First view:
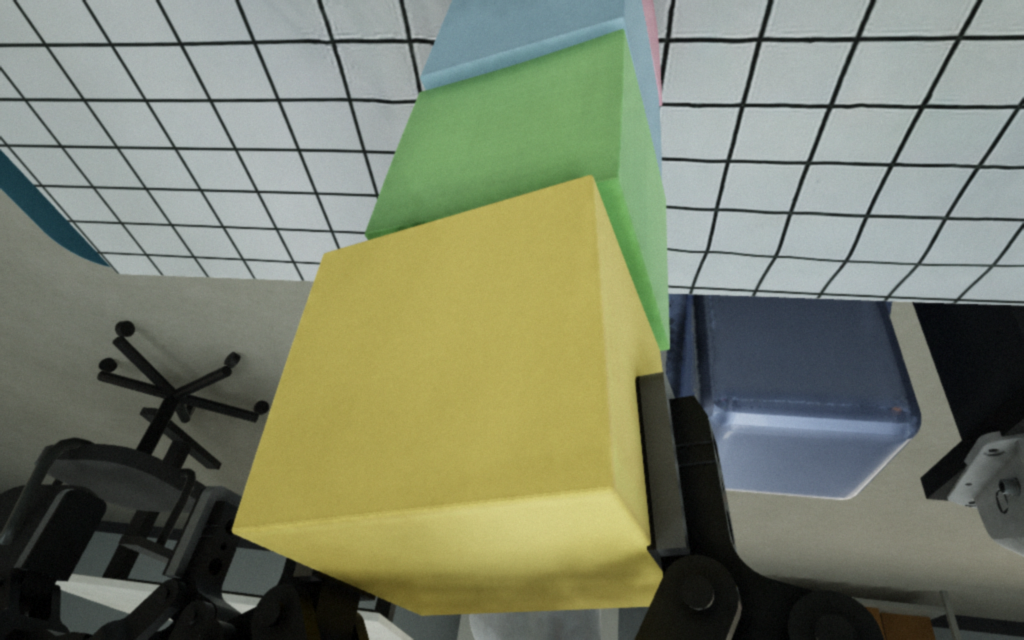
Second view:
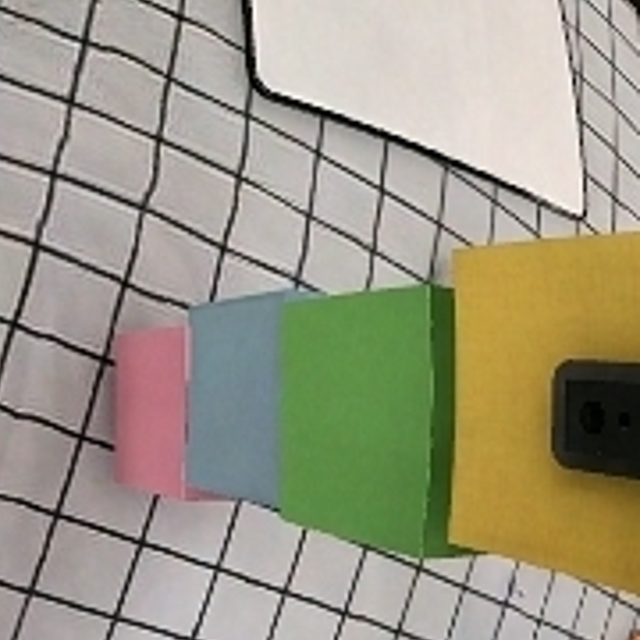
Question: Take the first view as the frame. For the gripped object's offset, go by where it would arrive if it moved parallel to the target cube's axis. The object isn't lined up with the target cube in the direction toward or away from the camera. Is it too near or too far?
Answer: Too near
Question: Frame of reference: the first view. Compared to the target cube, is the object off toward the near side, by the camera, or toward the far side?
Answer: Toward the near side, 5.2 mm.
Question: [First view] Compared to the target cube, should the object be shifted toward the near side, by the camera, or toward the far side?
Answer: Toward the far side, 5.2 mm.
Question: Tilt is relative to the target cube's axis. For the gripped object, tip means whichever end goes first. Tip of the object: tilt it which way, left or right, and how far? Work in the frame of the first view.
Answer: 5° to the right
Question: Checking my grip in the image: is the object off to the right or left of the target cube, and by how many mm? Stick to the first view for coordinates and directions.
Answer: Left, 5.5 mm
